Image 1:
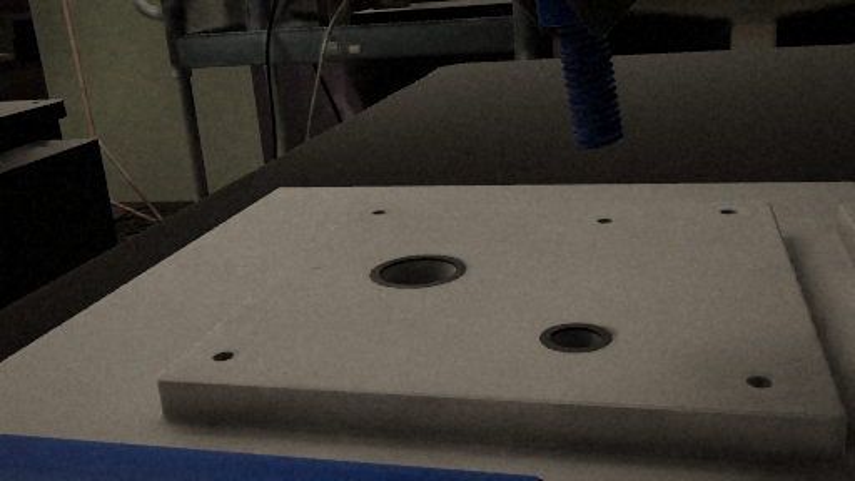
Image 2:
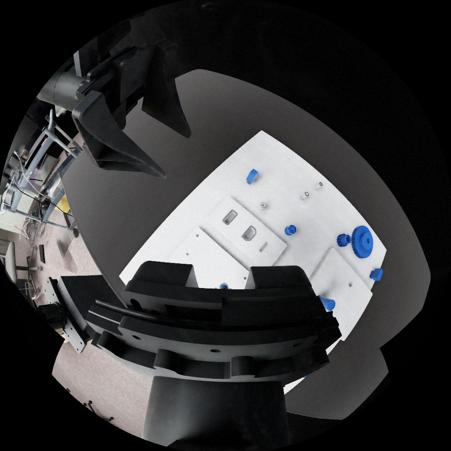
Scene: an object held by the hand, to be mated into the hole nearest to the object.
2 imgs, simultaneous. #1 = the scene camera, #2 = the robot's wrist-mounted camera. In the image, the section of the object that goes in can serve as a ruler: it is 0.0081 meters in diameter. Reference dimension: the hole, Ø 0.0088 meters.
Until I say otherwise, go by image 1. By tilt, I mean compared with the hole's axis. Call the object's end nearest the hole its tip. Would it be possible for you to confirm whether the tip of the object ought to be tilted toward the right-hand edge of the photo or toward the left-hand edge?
It ought to be tilted toward the left-hand edge.

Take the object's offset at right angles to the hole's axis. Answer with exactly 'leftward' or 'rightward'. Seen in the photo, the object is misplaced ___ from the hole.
rightward

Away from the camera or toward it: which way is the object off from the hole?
away

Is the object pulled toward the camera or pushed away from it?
pushed
